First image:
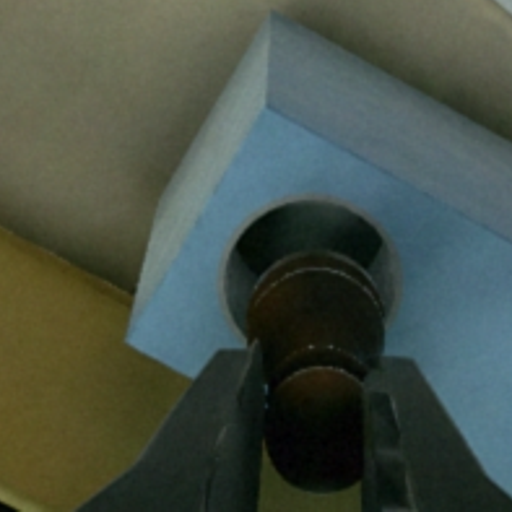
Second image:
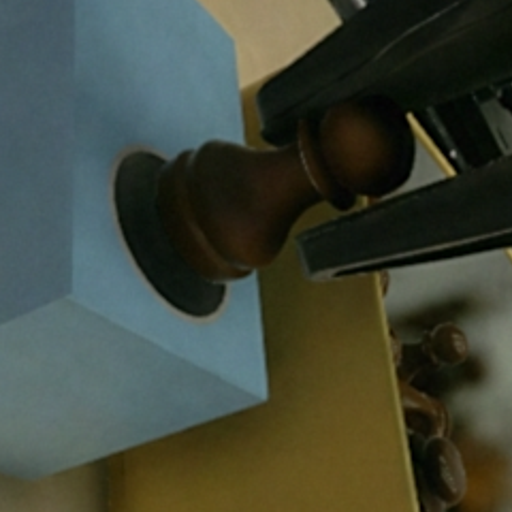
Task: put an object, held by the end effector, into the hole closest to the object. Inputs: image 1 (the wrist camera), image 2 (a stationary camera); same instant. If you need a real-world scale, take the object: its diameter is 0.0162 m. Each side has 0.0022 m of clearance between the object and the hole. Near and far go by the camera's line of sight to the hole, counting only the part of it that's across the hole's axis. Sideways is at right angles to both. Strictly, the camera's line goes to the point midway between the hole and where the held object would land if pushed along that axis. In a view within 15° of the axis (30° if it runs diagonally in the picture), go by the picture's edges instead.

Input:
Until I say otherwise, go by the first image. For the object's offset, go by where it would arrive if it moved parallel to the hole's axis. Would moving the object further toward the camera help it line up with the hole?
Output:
Yes
